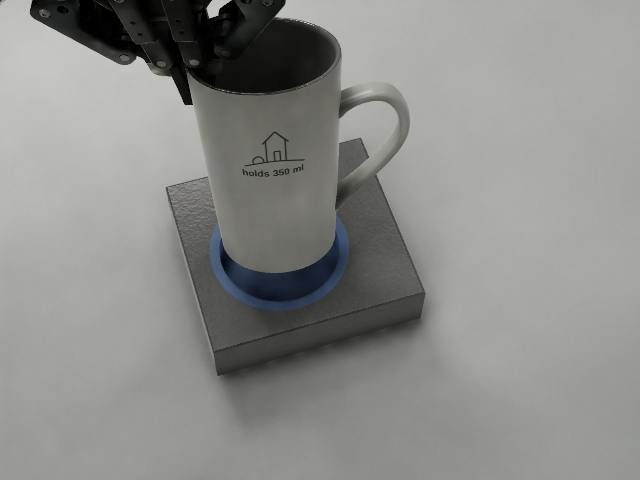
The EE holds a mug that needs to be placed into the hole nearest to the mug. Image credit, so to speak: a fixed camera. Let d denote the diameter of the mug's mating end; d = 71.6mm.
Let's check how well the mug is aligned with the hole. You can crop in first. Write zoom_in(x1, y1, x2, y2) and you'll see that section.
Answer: zoom_in(120, 0, 500, 380)
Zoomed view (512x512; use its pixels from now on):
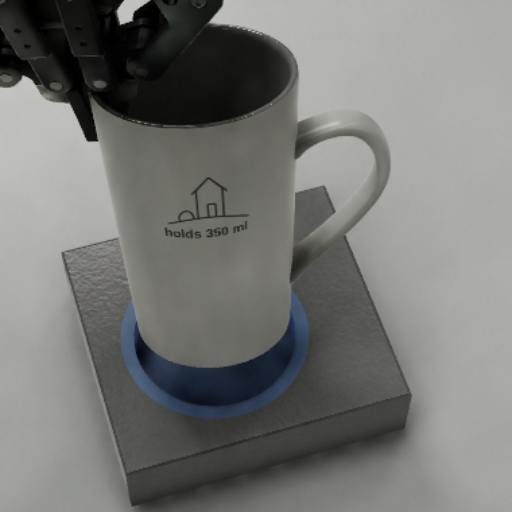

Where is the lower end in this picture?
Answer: (214, 318)

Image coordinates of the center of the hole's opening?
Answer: (214, 334)

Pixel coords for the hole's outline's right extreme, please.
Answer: (295, 330)

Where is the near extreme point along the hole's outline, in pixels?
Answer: (218, 406)

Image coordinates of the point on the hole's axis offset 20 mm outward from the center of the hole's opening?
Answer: (213, 312)

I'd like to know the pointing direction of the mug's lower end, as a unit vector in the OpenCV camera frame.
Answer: [0.04, 0.77, 0.64]

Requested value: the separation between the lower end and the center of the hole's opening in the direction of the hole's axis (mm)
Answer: 14.8

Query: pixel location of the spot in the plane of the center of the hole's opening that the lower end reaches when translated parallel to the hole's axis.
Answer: (214, 334)

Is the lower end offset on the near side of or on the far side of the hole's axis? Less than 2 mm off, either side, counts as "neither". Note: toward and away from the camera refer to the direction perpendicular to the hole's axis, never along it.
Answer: neither

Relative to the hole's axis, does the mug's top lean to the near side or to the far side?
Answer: Far side

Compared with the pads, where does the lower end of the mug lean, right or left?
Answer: Left
